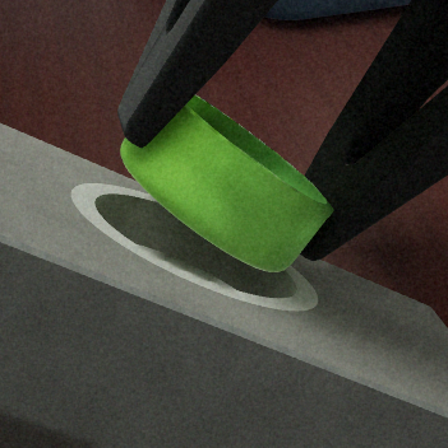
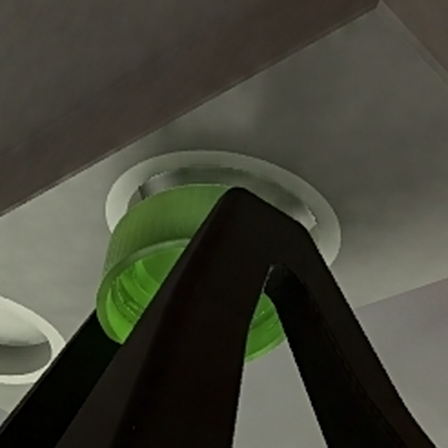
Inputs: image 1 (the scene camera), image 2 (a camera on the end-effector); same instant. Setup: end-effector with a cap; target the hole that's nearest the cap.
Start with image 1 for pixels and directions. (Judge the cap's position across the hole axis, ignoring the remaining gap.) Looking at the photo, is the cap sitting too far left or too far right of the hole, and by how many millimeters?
Too far left, 1.8 mm
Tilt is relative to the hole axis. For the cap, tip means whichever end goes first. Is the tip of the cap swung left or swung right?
It's swung left.
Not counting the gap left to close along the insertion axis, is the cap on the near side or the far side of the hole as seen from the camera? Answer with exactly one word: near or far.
far
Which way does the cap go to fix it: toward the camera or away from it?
Toward the camera, 1.3 mm.
